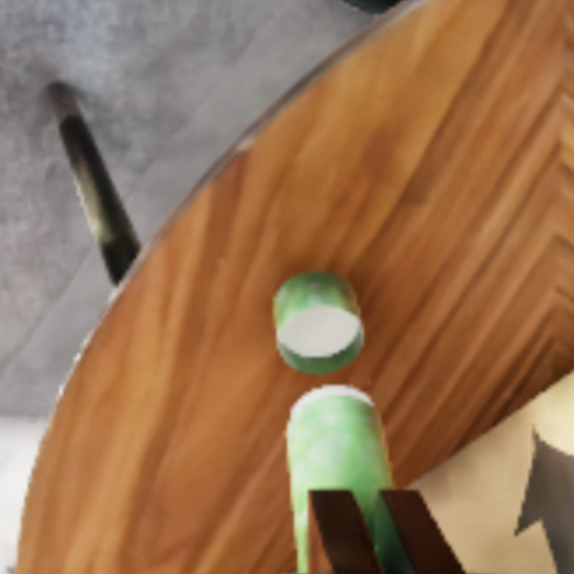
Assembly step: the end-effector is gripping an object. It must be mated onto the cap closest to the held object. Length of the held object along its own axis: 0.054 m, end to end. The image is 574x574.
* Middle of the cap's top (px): [319, 327]
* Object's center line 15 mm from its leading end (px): [340, 471]
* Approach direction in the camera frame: [-0.03, -0.76, 0.65]
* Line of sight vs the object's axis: 44.3°
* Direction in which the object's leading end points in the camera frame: [-0.02, -0.77, 0.64]
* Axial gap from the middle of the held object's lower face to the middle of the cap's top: 29 mm
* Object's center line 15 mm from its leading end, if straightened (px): [341, 469]
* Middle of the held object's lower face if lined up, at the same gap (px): [336, 420]
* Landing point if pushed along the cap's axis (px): [315, 320]
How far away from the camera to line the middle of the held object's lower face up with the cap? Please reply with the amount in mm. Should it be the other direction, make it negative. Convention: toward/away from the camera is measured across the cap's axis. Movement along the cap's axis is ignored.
+2
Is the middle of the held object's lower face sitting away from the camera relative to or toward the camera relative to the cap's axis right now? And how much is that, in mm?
Toward, 2 mm
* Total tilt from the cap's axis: 1.2°
